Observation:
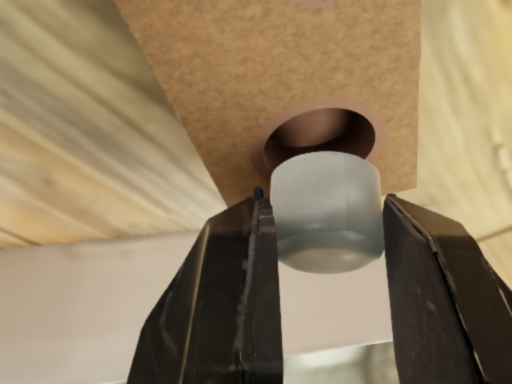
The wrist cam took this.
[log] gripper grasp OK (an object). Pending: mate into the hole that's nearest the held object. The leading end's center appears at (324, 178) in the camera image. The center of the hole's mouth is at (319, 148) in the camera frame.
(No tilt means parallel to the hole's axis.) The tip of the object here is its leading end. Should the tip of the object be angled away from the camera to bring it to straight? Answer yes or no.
yes

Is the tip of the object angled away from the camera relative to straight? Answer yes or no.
no

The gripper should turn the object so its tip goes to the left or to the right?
So the tip goes to the left.

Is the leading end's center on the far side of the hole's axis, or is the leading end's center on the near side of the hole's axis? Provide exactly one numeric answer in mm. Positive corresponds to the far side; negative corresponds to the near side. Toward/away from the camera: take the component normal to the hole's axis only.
1.7

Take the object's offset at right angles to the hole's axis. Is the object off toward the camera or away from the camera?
away from the camera
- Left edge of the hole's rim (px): (264, 162)
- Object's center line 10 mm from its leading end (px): (325, 223)
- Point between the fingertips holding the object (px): (322, 203)
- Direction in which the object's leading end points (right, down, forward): [0.05, -0.89, 0.46]
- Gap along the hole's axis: 6.5 mm
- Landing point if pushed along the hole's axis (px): (318, 153)
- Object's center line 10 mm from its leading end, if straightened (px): (334, 219)
